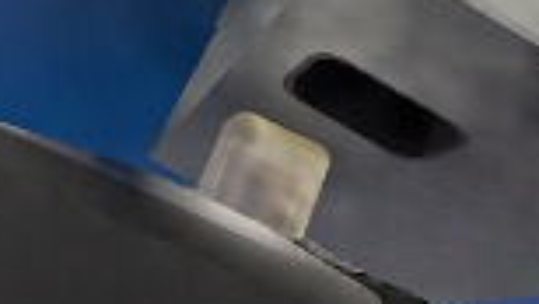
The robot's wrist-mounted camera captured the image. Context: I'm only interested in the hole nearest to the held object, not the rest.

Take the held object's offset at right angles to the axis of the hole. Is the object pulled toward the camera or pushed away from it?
pushed
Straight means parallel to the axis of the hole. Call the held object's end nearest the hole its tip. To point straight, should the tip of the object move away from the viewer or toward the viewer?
away
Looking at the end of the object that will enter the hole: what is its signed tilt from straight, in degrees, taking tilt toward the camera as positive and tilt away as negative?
4.3°
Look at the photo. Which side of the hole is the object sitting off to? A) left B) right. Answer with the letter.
A
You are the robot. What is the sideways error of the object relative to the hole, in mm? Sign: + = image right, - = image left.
-9 mm
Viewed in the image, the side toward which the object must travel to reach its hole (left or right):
Right
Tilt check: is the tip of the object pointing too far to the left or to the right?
left
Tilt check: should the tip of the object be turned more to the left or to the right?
right
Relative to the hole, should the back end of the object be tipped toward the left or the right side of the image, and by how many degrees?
Toward the left side, 4.0 degrees
